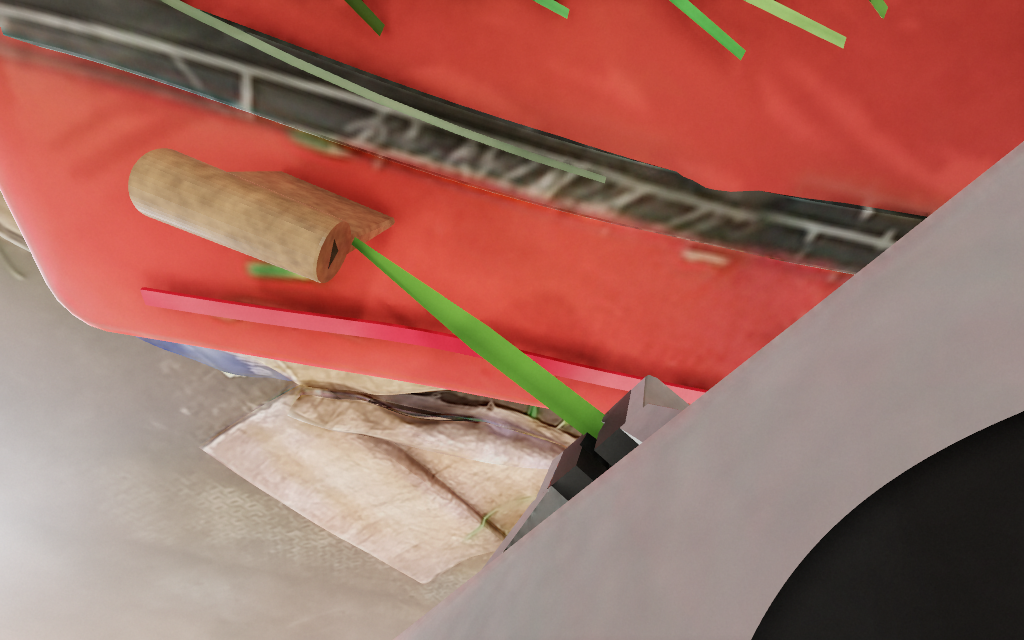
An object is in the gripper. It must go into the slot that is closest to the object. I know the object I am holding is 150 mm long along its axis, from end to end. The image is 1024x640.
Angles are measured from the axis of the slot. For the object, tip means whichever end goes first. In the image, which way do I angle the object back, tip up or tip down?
Tip down
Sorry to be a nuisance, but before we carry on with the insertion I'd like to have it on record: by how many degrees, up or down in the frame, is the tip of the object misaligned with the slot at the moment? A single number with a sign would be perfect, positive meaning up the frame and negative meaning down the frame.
+15.3°
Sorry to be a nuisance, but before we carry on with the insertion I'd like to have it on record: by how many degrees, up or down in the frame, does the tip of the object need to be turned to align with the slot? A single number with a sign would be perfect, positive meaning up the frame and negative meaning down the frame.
-15.3°
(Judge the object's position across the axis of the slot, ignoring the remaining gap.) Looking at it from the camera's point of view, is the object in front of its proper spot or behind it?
behind
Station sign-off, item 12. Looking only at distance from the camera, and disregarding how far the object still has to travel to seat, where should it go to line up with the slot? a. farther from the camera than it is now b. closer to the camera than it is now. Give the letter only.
b
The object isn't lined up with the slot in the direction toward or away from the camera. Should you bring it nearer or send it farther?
Nearer
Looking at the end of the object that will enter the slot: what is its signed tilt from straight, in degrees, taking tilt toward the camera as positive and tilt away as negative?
-7.3°
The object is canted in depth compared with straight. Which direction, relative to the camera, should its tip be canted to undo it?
Toward the camera
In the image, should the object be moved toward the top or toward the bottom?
Bottom
